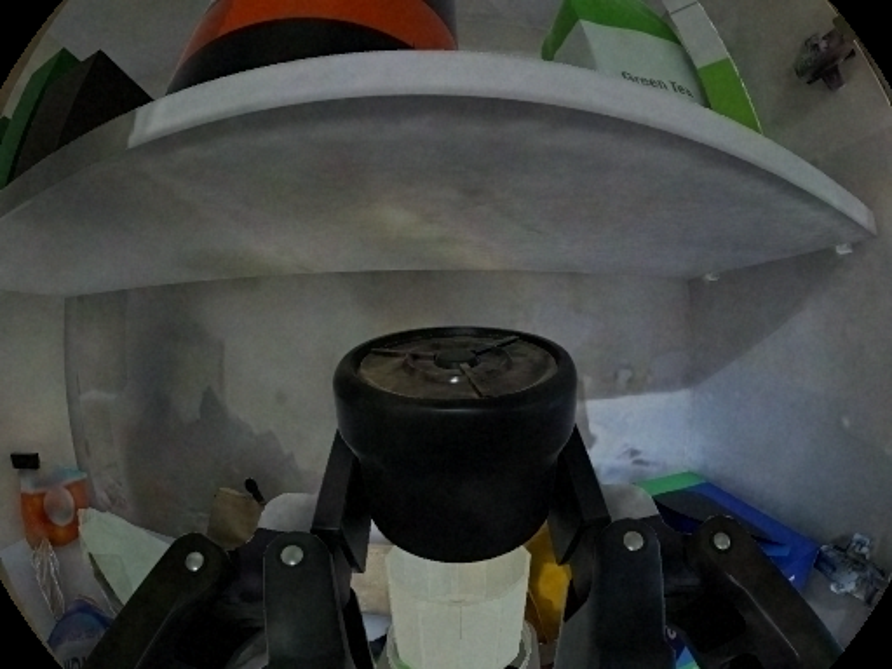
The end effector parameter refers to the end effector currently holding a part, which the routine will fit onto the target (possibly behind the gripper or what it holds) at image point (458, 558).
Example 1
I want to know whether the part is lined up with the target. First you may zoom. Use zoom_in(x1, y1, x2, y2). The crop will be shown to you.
zoom_in(240, 269, 640, 669)
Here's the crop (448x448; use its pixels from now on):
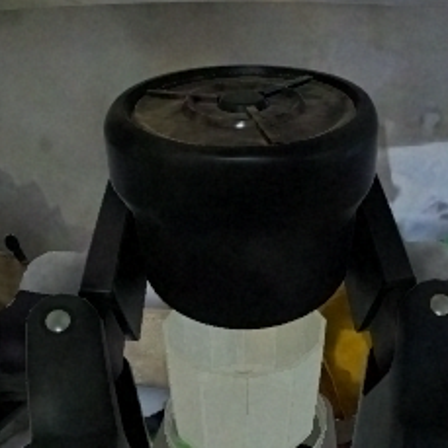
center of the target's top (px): [244, 324]
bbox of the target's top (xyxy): [161, 286, 326, 376]
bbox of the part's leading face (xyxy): [144, 199, 347, 331]
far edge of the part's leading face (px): [245, 198]
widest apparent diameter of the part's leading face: 203 px
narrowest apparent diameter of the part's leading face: 132 px
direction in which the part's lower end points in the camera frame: [0.03, 0.96, 0.26]
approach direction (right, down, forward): [0.01, 1.00, -0.01]
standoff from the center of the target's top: 22 mm
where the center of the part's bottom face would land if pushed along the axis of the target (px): [246, 326]
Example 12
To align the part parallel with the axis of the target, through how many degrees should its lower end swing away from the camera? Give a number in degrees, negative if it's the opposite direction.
-16
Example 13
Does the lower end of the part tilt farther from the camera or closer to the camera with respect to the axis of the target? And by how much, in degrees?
16 degrees farther
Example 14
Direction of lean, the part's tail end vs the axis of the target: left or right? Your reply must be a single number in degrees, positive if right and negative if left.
-1
